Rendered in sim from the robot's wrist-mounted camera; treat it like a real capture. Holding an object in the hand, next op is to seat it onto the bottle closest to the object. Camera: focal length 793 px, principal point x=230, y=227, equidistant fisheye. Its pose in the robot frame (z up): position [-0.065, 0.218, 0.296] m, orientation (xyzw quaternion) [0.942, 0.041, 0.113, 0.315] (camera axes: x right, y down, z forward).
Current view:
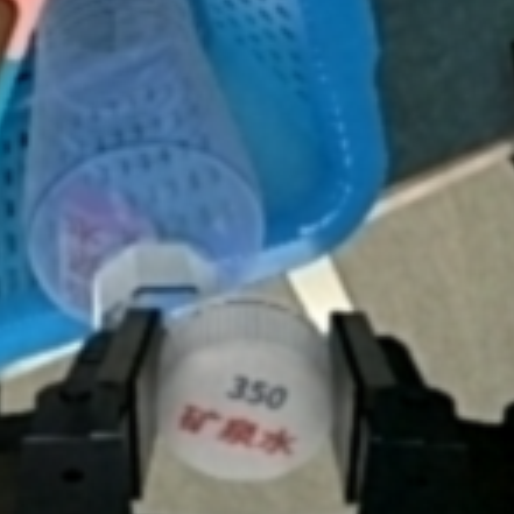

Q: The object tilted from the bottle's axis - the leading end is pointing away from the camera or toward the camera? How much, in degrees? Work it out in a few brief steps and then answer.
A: If it were straight, the object would be seen about 49° from end-on
It's seen about 36° from end-on
Its rear end leans 49 - 36 = 13° toward the camera, so its leading end points away from the camera
So: away, 13°
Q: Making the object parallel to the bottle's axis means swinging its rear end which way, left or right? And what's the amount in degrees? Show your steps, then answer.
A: Leading end at x=245, y=363
10 mm back along its center line: x=245, y=395
If it were straight, that would be at x=255, y=402
The difference has a component of 9.2 px left
At about 5.41 px/mm, that's 9.2 / 5.41 = 1.7 mm
Its rear end leans asin(1.7 / 10) = 10° that way, so its leading end points right
So: right, 10°
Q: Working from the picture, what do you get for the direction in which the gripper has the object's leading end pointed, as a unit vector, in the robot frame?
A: [0.22, -0.17, -0.96]
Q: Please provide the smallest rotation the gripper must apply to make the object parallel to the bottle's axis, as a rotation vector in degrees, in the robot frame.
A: [10, 13, 0]
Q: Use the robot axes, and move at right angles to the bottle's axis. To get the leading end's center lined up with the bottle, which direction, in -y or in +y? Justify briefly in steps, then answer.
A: Move right ≈ -14.7 mm, along [0.96, 0.28, 0.00]
Move away from the camera ≈ -1.5 mm, along [0.28, -0.96, 0.00]
y: -14.7 × 0.28 + -1.5 × -0.96 = -2.7 mm
So: -y
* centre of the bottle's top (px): x=162, y=333
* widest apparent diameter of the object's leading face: 169 px
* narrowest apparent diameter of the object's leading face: 135 px
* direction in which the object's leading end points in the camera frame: [0.01, -0.44, 0.90]
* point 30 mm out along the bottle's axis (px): x=183, y=451
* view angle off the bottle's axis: 45°
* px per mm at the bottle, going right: 4.9
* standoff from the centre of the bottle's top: 11.4 mm
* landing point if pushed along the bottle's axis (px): x=233, y=323
